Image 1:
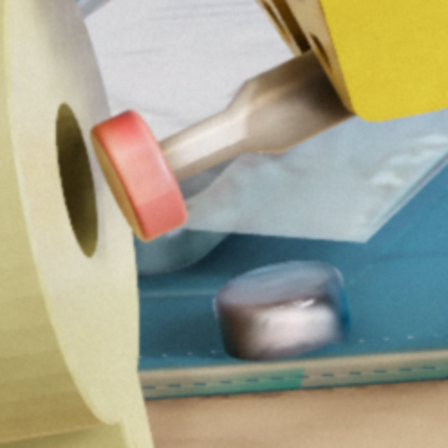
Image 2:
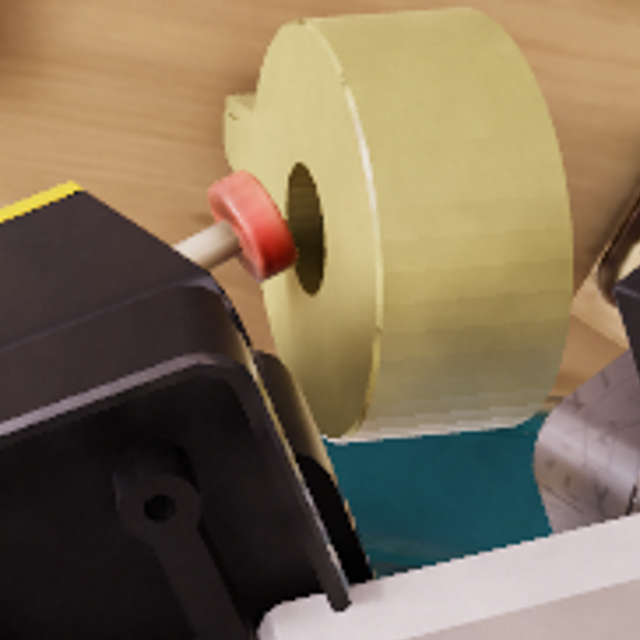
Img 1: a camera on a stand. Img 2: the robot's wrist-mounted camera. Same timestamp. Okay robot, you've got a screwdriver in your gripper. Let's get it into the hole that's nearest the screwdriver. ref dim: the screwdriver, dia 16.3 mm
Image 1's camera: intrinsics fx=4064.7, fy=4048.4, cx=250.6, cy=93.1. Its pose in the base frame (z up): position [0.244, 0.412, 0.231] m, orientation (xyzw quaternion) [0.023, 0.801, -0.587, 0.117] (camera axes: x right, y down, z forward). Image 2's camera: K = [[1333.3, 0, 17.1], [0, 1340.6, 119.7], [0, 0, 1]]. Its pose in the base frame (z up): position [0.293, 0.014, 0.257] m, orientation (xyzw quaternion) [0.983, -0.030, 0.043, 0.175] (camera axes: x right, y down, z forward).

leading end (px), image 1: (115, 186)
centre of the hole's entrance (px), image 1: (77, 180)
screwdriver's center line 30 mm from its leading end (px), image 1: (325, 87)
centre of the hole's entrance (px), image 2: (304, 228)
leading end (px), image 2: (270, 215)
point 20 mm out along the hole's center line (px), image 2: (174, 239)
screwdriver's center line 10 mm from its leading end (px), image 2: (213, 247)
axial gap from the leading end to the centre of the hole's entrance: 0.51 cm
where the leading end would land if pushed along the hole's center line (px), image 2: (303, 213)
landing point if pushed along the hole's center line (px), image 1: (76, 193)

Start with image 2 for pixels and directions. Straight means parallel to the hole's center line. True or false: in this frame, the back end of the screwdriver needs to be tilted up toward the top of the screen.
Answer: True

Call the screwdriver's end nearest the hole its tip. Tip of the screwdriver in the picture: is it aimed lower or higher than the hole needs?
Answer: higher

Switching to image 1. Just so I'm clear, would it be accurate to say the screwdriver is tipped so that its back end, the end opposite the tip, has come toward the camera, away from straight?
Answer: No
